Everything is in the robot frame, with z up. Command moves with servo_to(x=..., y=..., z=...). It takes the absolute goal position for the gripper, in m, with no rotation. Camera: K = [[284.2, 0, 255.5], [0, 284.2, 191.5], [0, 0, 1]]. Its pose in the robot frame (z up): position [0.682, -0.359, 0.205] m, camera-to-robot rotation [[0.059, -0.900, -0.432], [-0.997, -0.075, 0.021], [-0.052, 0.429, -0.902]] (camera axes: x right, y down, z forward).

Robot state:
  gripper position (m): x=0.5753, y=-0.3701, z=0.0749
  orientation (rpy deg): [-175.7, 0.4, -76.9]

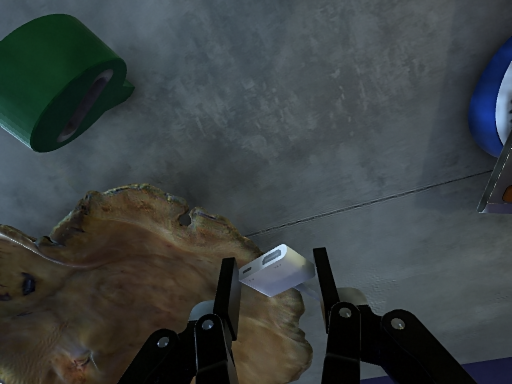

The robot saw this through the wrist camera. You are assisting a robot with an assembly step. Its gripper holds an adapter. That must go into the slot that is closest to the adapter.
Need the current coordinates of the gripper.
x=0.5753, y=-0.3701, z=0.0749
